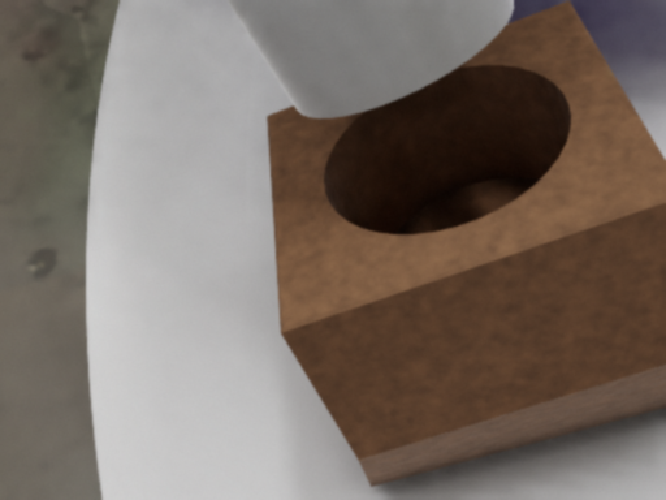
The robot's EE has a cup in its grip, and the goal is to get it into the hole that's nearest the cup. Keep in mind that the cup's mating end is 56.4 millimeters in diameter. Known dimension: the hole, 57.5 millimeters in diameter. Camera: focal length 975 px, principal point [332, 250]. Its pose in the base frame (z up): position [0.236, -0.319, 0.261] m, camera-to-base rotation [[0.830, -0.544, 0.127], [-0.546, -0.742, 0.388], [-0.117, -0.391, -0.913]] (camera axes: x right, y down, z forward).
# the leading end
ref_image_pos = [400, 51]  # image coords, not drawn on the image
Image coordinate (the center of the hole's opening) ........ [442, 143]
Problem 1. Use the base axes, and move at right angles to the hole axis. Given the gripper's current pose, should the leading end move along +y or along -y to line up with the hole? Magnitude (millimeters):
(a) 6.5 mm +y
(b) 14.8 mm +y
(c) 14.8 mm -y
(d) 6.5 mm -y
d
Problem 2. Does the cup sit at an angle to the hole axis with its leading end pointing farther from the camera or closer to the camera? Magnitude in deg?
closer, 11°
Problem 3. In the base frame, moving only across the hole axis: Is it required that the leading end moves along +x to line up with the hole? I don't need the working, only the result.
no
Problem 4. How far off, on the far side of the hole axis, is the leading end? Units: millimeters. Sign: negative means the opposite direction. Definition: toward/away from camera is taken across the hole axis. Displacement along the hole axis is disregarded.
7.3
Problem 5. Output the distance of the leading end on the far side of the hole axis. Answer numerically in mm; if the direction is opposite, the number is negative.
7.3
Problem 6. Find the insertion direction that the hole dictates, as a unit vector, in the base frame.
[0.00, -0.47, -0.88]
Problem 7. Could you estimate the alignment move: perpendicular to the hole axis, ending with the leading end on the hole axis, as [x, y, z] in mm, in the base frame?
[-1.2, -6.5, 3.4]
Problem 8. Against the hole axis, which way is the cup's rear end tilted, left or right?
left
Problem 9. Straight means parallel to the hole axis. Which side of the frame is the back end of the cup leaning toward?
Left
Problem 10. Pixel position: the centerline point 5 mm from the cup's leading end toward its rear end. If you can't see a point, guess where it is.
[391, 30]
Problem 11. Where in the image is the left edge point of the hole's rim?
[324, 189]
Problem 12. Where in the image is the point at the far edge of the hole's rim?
[418, 80]
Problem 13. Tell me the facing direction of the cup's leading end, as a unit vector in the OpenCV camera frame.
[0.44, 0.77, 0.45]
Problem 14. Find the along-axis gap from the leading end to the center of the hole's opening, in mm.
21.8 mm
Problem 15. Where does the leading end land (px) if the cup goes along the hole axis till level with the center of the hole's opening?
[430, 128]
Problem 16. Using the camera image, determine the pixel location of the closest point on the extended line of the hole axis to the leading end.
[412, 64]
